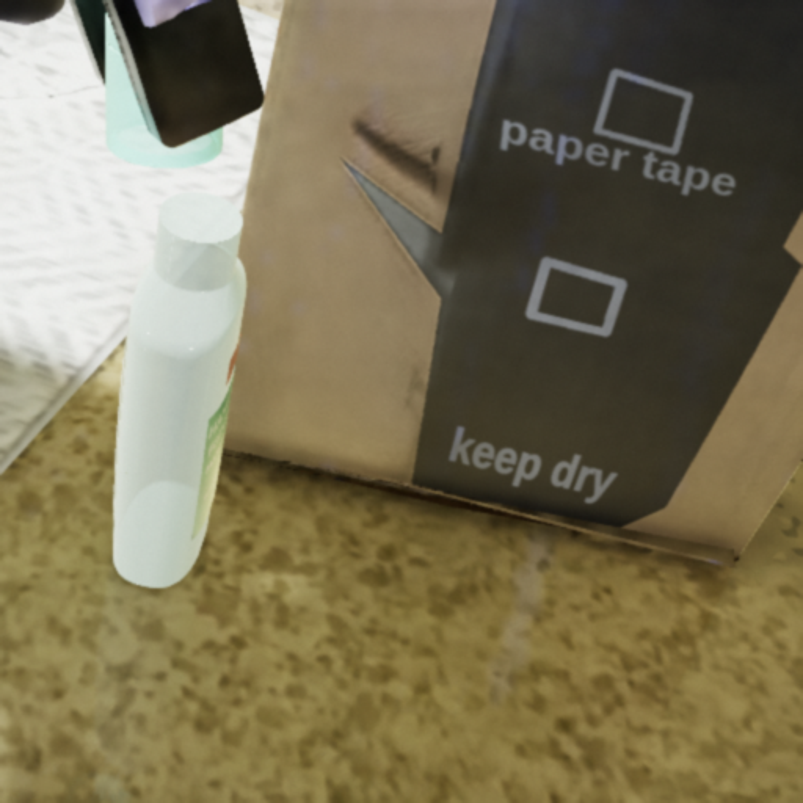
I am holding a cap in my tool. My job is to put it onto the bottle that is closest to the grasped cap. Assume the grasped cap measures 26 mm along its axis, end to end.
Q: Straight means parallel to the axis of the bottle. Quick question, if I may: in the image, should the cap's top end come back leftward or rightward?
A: It should come back 4° rightward.
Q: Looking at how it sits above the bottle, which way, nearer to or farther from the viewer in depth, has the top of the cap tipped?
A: Away from the viewer
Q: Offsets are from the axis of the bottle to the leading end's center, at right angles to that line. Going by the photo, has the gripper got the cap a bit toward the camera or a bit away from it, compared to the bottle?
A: A bit toward the camera, 6.5 mm.
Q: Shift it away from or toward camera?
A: Away
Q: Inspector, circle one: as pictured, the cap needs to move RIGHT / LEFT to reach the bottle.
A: Right
